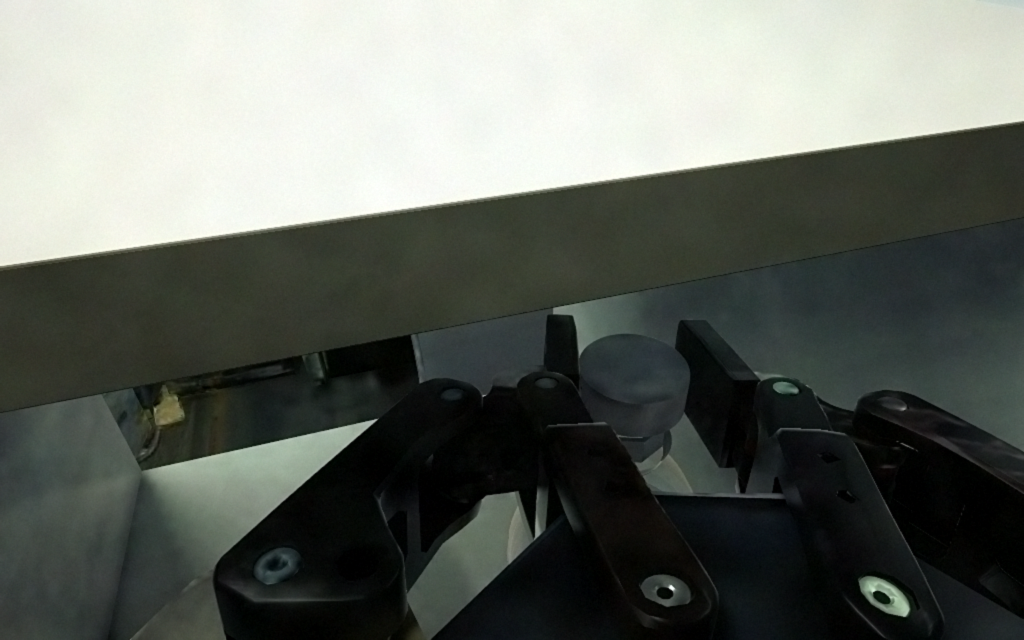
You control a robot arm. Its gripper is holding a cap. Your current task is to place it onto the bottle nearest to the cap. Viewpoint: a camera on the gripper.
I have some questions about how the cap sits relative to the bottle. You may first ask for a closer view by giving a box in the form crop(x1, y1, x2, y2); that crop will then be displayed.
crop(530, 330, 690, 490)
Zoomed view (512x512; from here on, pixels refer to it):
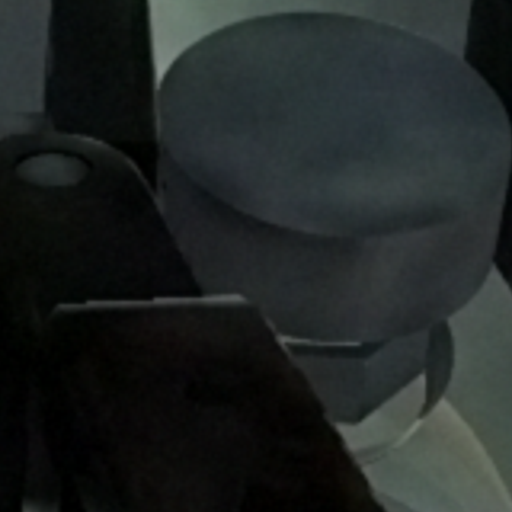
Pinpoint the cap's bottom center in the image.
[317, 220]
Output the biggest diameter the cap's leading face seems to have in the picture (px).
352
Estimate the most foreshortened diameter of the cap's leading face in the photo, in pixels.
229
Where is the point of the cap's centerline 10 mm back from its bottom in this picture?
[331, 124]
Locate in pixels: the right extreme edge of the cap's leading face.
[494, 247]
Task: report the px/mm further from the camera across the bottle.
8.1
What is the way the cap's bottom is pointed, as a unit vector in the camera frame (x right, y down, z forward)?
[0.01, 0.82, 0.58]
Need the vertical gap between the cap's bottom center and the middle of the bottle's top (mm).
9.0
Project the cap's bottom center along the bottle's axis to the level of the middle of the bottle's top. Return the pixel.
[307, 301]
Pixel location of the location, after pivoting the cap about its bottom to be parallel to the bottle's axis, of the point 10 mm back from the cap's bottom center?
[330, 125]
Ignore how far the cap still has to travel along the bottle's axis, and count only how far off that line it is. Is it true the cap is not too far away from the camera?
Yes
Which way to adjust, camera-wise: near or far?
Far.
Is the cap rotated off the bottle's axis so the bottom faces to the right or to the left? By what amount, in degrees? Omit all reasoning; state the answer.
0°
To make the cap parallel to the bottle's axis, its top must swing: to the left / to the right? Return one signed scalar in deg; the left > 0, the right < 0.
0
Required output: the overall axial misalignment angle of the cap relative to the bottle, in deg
0
